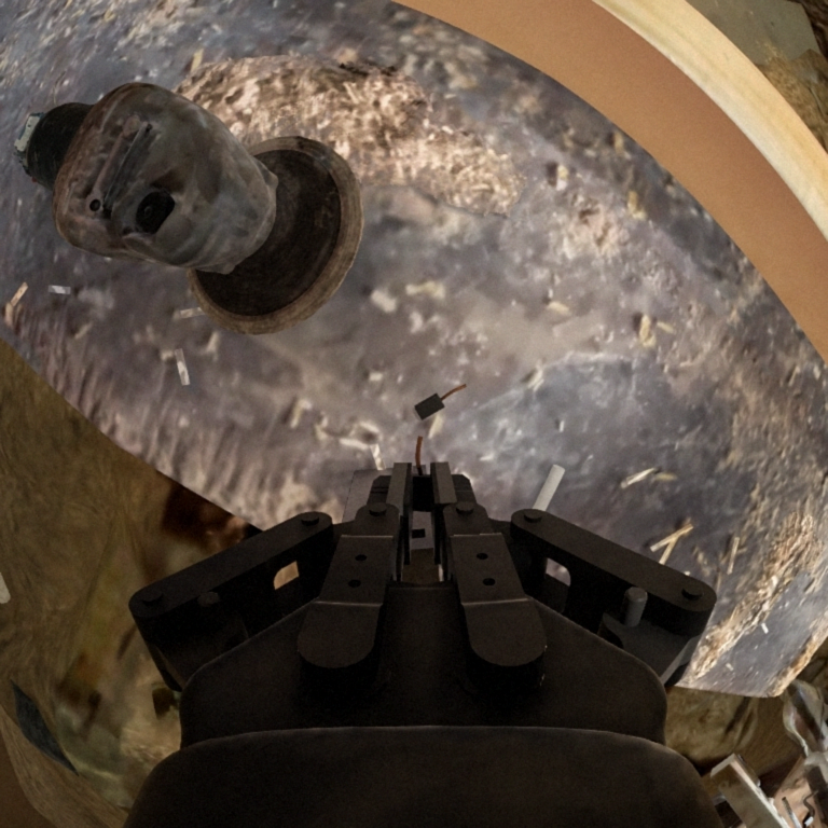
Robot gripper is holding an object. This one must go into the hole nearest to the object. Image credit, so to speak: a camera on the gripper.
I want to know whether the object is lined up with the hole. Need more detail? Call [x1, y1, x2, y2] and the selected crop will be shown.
[360, 430, 490, 560]
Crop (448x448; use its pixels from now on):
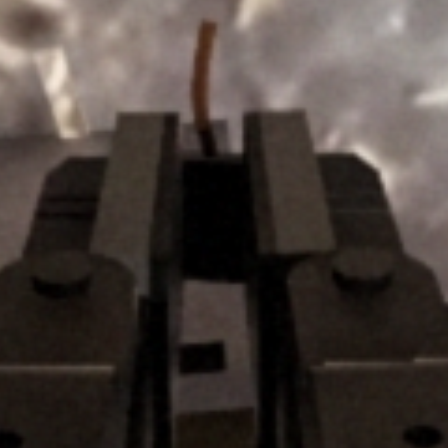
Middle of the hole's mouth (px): [182, 359]
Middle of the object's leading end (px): [212, 276]
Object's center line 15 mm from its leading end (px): [211, 146]
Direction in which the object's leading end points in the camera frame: [0.02, 1.00, 0.09]
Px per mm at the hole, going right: 8.7
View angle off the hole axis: 58°
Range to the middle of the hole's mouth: 17.1 cm
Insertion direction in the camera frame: [0.08, 0.96, 0.27]
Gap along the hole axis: 1.08 cm
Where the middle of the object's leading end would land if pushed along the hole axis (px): [220, 356]
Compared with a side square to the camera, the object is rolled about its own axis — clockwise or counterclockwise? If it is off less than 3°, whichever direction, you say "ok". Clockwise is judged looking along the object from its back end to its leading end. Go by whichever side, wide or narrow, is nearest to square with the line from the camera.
Clockwise
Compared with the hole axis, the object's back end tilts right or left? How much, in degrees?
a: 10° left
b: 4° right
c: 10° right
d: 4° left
b
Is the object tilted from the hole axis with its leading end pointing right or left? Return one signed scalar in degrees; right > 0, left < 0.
-4
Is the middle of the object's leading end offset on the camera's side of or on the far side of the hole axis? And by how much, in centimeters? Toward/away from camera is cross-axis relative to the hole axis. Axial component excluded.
0.02 cm to the camera's side
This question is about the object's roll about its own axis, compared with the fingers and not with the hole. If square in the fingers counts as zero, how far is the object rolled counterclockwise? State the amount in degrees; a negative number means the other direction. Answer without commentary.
-12
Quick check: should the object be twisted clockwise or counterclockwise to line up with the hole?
counterclockwise
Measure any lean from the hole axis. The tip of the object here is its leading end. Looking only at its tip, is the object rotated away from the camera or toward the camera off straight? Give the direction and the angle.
Toward the camera, 10°
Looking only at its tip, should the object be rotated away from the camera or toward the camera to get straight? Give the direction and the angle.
Away from the camera, 10°
